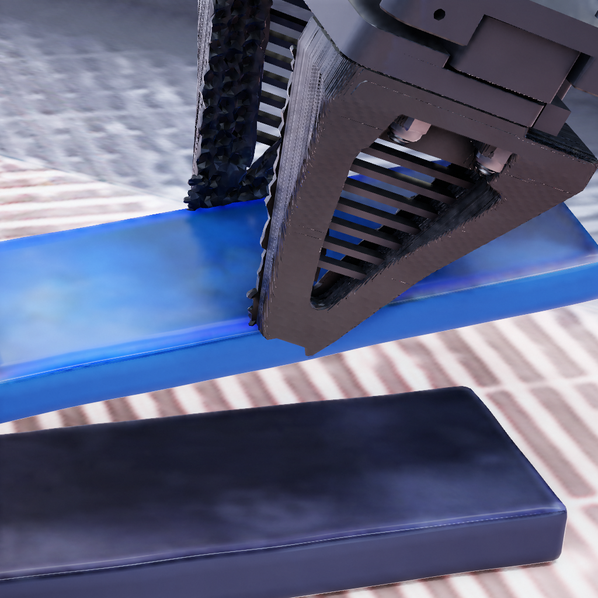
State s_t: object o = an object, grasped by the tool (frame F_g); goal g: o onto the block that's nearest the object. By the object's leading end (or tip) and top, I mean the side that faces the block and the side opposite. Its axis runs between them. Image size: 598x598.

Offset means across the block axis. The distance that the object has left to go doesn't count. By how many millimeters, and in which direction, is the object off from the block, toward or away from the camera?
1.9 mm away from the camera

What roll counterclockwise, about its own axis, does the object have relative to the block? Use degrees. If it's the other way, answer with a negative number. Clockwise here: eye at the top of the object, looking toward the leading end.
0

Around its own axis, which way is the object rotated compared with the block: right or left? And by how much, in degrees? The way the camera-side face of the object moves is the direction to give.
0°

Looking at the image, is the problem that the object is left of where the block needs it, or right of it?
It's right of it.

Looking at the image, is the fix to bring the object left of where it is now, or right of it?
The fix is to bring it left.

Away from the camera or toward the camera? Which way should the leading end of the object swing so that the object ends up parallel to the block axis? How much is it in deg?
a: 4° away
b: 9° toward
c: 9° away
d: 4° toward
b

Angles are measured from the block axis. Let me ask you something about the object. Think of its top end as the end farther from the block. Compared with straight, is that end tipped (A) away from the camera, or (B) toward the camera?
B

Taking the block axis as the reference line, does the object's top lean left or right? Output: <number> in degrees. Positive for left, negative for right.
5

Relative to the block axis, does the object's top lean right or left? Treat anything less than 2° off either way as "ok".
Left
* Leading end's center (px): (273,296)
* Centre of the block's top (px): (244,472)
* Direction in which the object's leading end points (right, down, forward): [0.02, 0.82, 0.57]
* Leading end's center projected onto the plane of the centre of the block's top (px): (261,469)
